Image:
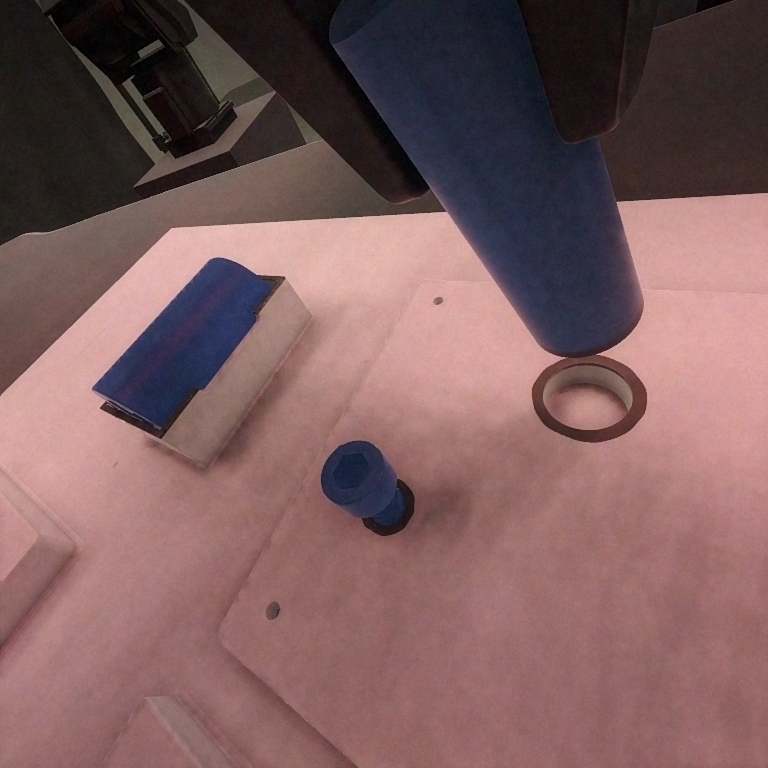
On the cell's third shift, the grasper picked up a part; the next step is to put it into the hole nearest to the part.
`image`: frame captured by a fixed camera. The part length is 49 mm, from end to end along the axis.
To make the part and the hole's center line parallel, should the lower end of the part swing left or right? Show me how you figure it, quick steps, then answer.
Lower end at (583, 314)
30 mm back along its center line: (508, 159)
If it were straight, that would be at (590, 106)
The difference has a component of 81.1 px left
At about 10.77 px/mm, that's 81.1 / 10.77 = 7.5 mm
Its tail end leans asin(7.5 / 30) = 14° that way, so its lower end points right
Final answer: Left
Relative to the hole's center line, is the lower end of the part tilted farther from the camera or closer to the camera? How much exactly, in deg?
9° farther
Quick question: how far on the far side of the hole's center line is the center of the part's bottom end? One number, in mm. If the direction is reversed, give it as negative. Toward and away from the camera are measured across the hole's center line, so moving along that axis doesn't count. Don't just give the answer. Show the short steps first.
Lower end at (583, 314), hole at (585, 394)
Gap along the axis ≈ 28.2 mm
Pushed straight in, it lands at (580, 408)
Its miss has a component of 13.6 px closer to the camera
Scale that way ≈ 3.98 px/mm
Offset = 13.6 / 3.98 = 3.4 mm
Final answer: -3.4
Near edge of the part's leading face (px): (584, 359)
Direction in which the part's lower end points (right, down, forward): [0.61, 0.43, 0.67]
